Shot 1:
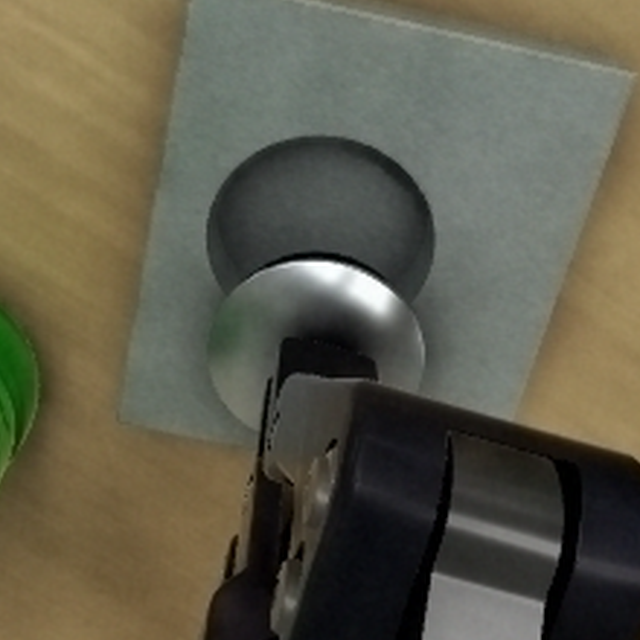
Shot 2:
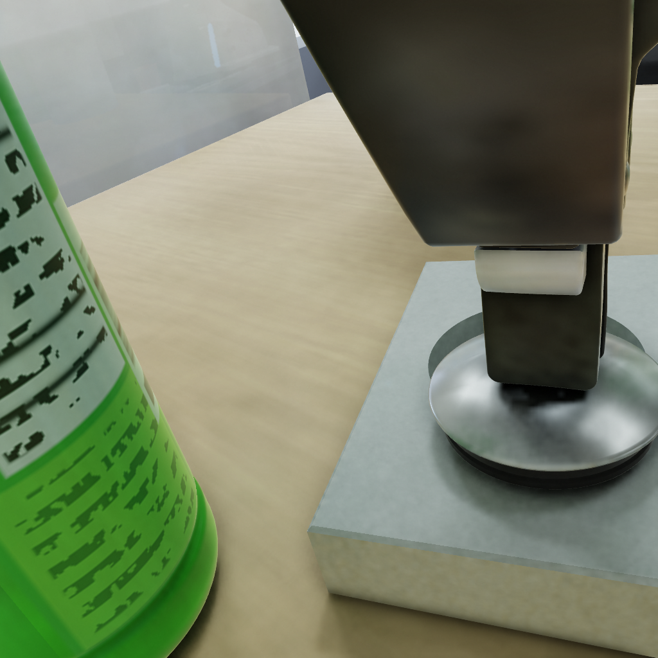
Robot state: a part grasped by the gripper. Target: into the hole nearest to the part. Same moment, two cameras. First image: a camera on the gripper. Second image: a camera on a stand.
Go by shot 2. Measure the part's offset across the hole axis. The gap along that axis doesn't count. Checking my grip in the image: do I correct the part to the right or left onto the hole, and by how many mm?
Left, 2.2 mm
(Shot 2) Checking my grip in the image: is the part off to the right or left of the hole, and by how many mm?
Right, 2.2 mm
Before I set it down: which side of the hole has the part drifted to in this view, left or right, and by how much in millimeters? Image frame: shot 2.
Right, 2.2 millimeters
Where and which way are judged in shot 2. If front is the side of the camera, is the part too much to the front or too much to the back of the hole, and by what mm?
Too much to the front, 24.1 mm.
